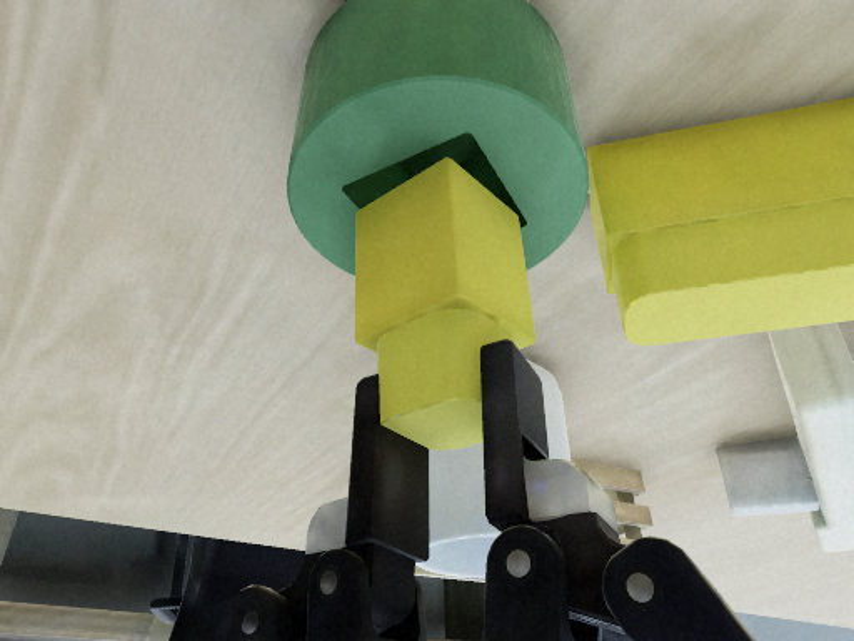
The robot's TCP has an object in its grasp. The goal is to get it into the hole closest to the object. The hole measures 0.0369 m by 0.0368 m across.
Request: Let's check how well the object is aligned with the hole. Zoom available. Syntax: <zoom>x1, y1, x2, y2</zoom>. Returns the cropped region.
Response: <zoom>260, 20, 790, 550</zoom>
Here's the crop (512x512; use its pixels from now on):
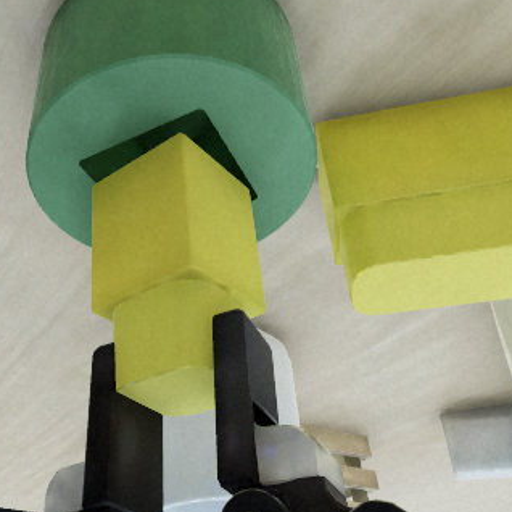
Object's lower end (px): (171, 188)
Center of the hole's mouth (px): (171, 180)
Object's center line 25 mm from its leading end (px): (177, 267)
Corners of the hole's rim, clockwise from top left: (76, 162), (202, 106), (259, 198), (146, 238)
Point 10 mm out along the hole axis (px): (171, 208)
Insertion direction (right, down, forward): [-0.01, -0.83, 0.55]
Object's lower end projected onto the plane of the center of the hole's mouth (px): (171, 182)

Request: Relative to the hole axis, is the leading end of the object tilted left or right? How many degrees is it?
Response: 2.1° left

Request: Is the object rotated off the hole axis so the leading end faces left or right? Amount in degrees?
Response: 2.1° left

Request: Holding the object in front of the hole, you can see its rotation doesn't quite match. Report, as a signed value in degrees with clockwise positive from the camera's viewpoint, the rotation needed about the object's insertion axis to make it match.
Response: +10.8 degrees

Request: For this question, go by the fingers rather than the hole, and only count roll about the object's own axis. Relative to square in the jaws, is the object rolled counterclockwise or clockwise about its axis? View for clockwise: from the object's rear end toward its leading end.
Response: Counterclockwise

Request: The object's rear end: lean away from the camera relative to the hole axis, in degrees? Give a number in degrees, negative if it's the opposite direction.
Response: 4.9

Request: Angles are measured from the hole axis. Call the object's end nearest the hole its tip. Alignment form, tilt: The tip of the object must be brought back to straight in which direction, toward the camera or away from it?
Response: The tip must be brought back 4.9° away from the camera.
